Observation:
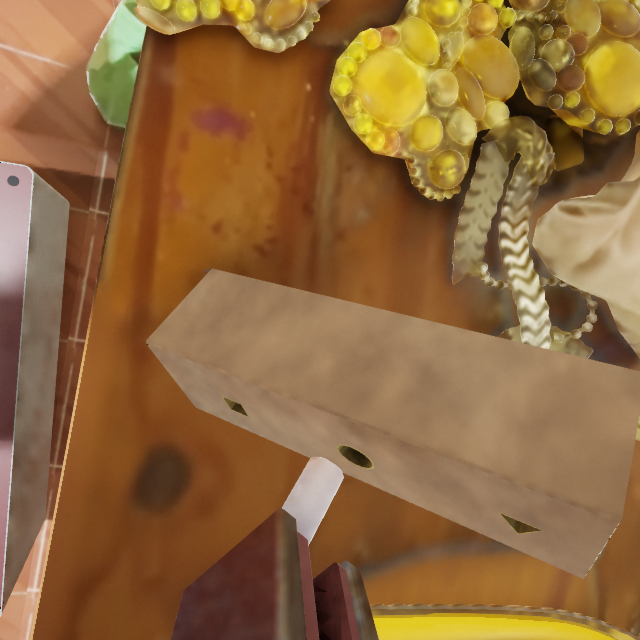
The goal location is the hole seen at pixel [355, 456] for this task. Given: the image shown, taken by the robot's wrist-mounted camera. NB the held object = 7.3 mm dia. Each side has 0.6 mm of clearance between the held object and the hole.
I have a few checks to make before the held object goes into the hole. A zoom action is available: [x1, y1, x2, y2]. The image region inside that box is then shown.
[240, 350, 450, 560]
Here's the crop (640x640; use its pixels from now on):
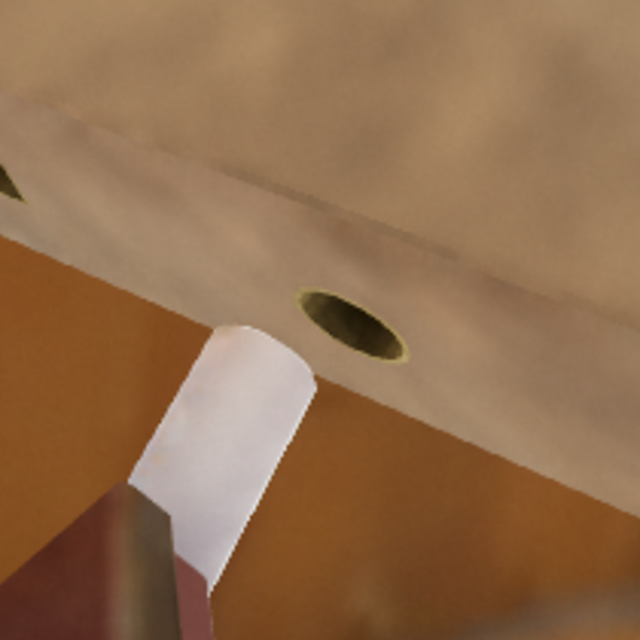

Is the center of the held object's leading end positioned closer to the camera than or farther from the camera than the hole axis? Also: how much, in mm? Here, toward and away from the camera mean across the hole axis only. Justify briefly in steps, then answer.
Leading end at (268, 353), hole at (350, 325)
Gap along the axis ≈ 8.4 mm
Pushed straight in, it lands at (329, 241)
Its miss has a component of 62.2 px closer to the camera
Scale that way ≈ 5.07 px/mm
Offset = 62.2 / 5.07 = 12.3 mm
Final answer: closer, 12.3 mm

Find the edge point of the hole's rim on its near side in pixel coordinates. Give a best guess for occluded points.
(360, 308)

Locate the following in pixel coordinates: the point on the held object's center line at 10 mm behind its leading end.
(187, 500)

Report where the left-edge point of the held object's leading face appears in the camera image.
(217, 323)

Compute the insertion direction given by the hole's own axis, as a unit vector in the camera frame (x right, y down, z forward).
[0.48, -0.71, 0.51]

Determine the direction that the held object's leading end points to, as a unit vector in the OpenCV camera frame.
[0.49, -0.71, 0.51]

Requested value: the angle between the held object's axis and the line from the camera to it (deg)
73°

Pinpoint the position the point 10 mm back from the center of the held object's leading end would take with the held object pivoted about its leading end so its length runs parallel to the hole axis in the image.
(188, 500)
